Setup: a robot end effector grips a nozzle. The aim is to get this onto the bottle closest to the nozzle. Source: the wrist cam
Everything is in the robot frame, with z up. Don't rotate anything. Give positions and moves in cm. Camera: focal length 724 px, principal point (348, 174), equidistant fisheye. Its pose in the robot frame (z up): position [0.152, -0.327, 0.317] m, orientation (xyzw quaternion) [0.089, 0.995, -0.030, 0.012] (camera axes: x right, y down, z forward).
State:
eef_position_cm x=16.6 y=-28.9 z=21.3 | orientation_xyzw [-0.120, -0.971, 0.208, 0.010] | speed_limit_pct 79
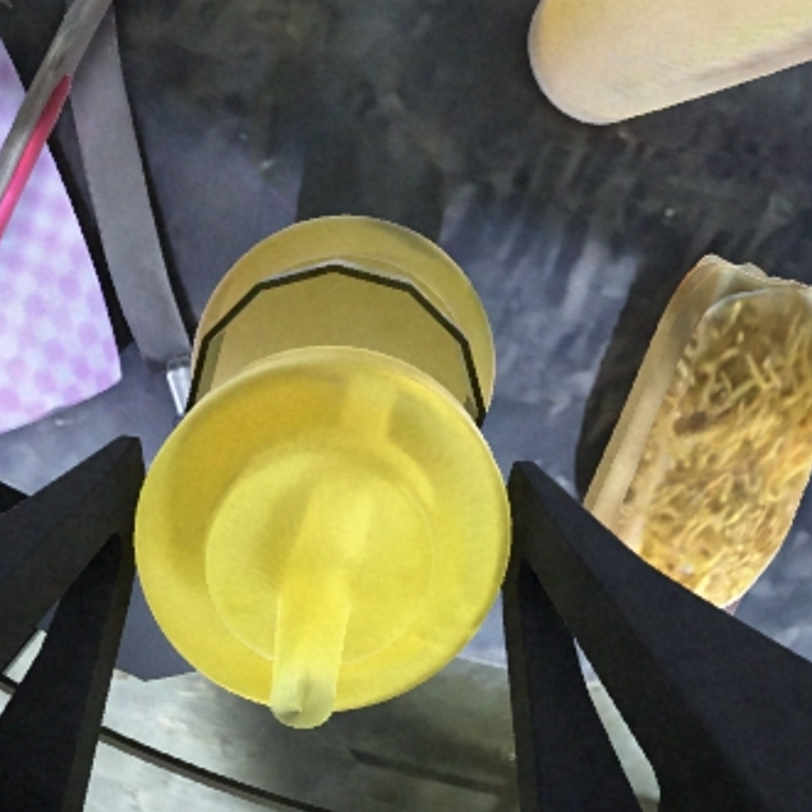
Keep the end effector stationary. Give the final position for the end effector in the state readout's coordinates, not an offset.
x=16.6 y=-28.9 z=21.3

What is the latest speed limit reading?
79%

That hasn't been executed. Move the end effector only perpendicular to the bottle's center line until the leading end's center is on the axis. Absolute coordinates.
x=16.2 y=-30.3 z=21.3
